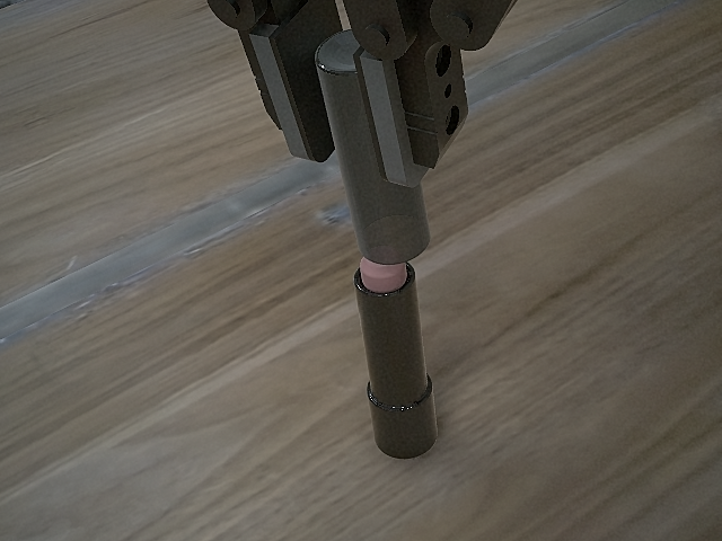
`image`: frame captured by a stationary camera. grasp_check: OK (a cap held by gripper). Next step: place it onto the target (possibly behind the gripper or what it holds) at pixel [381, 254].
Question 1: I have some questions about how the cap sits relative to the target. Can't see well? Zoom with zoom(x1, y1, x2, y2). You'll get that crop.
zoom(310, 110, 470, 270)
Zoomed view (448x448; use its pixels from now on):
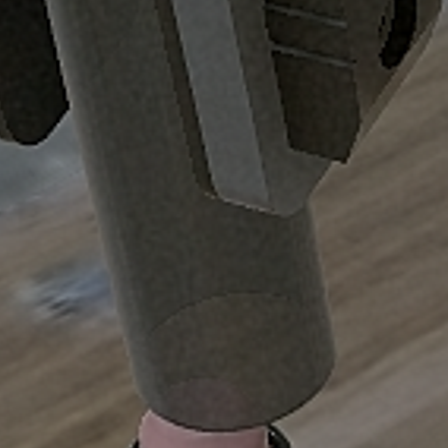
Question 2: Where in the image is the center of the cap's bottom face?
(234, 360)
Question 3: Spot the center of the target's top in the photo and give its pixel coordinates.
(198, 403)
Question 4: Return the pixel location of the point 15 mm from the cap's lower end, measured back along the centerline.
(208, 235)
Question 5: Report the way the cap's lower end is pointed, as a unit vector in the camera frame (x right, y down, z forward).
[0.17, 0.70, 0.69]
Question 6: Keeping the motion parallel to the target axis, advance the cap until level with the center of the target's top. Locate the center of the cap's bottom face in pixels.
(237, 384)
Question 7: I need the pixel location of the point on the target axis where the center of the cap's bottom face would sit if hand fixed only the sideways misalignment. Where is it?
(195, 380)
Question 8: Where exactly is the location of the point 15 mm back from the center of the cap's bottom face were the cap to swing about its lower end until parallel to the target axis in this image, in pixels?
(217, 225)
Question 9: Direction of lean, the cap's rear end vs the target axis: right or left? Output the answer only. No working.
Left
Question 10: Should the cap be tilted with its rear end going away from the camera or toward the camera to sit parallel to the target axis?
Away
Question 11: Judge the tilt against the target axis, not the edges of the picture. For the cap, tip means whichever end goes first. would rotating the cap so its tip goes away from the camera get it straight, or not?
no
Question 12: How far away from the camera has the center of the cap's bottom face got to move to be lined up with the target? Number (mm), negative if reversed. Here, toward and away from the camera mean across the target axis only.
-2.1
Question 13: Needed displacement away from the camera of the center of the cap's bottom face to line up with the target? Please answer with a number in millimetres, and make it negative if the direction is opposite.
-2.1
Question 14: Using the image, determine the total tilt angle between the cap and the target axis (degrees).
6 degrees
